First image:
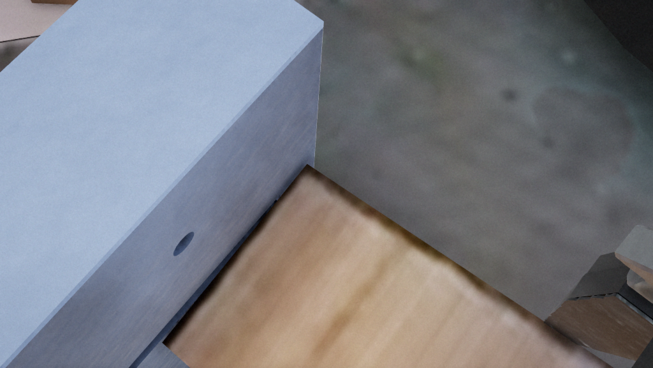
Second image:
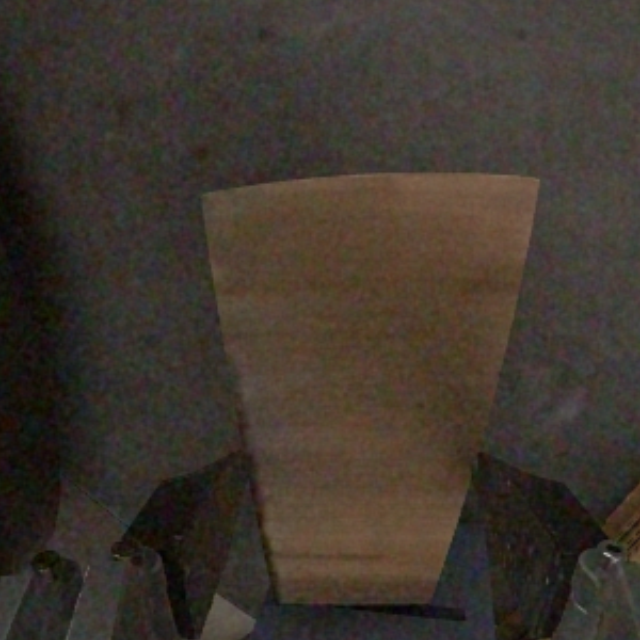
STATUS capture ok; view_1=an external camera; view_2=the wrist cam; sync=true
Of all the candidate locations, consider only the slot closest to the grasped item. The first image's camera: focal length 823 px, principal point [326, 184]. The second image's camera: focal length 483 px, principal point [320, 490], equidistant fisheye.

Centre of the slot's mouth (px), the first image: [202, 288]
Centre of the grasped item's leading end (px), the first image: [237, 252]
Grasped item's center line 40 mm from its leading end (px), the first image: [347, 339]
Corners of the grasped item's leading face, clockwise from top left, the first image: [306, 163], [309, 167], [166, 344], [161, 342]
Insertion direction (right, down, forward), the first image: [-0.78, -0.59, 0.19]
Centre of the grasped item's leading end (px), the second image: [352, 603]
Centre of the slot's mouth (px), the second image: [385, 607]
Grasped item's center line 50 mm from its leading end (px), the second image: [358, 529]
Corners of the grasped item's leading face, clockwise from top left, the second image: [275, 598], [428, 600], [428, 606], [275, 605]
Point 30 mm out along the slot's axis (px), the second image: [392, 551]
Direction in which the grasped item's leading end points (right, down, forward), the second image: [0.02, 0.66, 0.75]
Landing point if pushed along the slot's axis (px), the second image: [352, 605]
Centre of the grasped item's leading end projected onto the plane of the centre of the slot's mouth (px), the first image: [234, 249]

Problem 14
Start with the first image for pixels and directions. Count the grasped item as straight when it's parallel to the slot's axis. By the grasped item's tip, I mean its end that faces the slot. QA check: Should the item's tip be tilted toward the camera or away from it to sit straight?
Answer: The tip should be tilted 14° toward the camera.

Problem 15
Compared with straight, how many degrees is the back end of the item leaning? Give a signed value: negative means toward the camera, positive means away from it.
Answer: -14°

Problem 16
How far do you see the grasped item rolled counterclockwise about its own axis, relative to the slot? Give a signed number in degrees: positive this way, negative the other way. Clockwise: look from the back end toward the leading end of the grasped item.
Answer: 9

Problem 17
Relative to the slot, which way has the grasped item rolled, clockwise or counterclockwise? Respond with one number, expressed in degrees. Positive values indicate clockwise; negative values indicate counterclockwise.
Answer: -9

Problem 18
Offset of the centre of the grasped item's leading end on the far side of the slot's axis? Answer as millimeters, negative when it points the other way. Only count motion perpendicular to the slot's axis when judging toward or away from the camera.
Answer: 0.4

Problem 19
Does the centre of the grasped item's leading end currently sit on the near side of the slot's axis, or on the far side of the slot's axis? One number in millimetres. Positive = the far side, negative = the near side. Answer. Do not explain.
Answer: 0.4

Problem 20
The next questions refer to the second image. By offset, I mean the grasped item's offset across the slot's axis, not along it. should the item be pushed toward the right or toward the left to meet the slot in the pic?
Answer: toward the right

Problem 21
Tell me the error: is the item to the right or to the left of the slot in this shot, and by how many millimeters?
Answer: To the left, 13.3 millimeters
